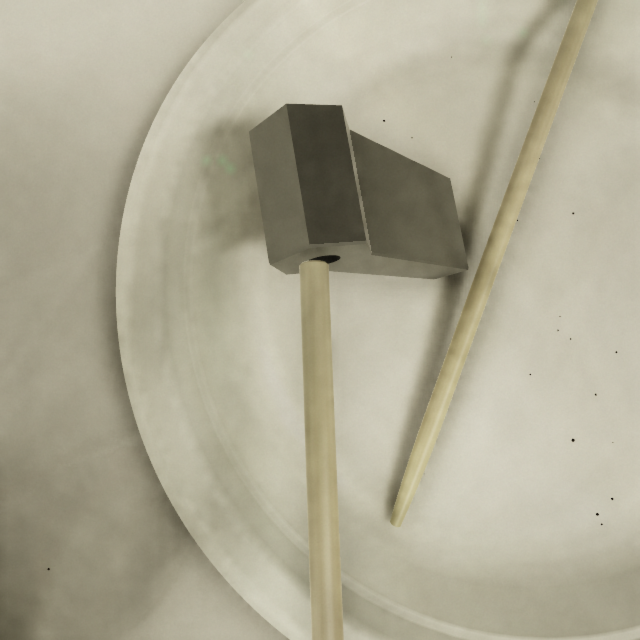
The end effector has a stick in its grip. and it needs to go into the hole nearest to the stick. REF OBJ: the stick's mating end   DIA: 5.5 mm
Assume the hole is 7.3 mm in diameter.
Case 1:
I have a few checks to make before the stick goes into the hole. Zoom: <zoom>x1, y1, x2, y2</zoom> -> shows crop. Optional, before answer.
<zoom>180, 160, 410, 390</zoom>
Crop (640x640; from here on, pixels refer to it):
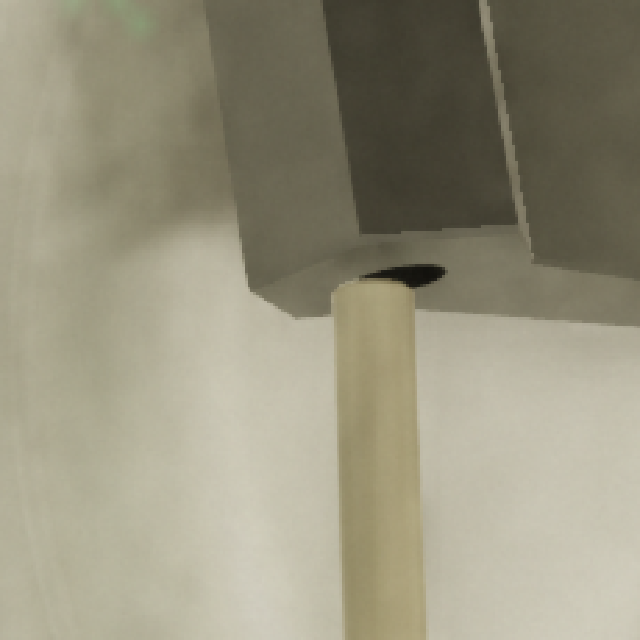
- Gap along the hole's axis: 2 mm
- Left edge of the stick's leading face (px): (331, 288)
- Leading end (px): (372, 286)
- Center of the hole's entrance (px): (398, 279)
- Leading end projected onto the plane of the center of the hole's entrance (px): (366, 253)

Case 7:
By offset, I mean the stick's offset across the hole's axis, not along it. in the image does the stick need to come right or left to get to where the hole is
right

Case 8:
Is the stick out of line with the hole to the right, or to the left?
left

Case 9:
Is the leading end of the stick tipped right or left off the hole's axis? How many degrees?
Right, 7°
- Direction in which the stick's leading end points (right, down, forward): [-0.04, -0.99, 0.11]

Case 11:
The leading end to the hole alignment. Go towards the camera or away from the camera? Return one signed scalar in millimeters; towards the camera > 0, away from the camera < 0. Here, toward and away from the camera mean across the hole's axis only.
-9

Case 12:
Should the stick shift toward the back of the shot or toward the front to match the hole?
Toward the back
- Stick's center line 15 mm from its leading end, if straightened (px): (408, 506)
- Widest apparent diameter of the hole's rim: 99 px
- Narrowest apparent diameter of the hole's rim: 24 px
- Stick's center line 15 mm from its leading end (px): (380, 509)
